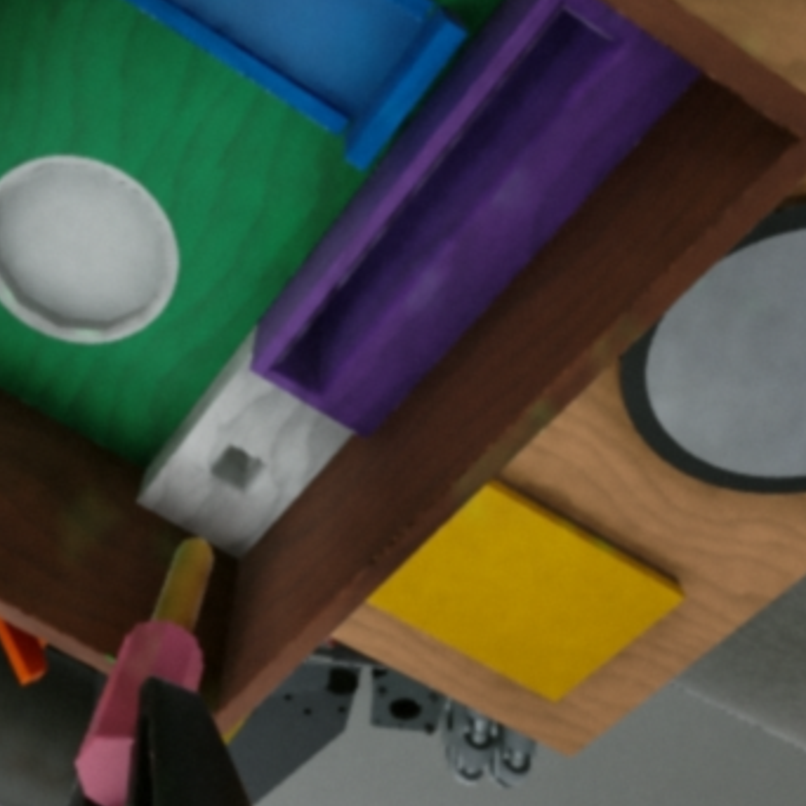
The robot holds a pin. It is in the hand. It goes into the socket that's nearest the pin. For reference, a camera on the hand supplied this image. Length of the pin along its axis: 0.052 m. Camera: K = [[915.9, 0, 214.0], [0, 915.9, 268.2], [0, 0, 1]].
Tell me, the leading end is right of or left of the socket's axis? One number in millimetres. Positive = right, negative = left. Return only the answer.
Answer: -4.6

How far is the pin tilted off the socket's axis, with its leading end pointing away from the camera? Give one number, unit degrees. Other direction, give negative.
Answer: 13

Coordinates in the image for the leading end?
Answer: (198, 545)

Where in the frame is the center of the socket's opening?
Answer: (237, 469)

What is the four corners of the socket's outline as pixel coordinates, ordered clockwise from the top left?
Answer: (231, 444), (267, 465), (244, 492), (208, 472)

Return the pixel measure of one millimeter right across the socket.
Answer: 5.2

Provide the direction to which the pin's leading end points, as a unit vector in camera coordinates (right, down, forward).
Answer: [0.16, -0.24, 0.96]

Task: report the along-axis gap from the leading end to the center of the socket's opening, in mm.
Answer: 21.9

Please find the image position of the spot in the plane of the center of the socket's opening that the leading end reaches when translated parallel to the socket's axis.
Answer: (214, 464)

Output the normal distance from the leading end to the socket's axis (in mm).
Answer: 4.6
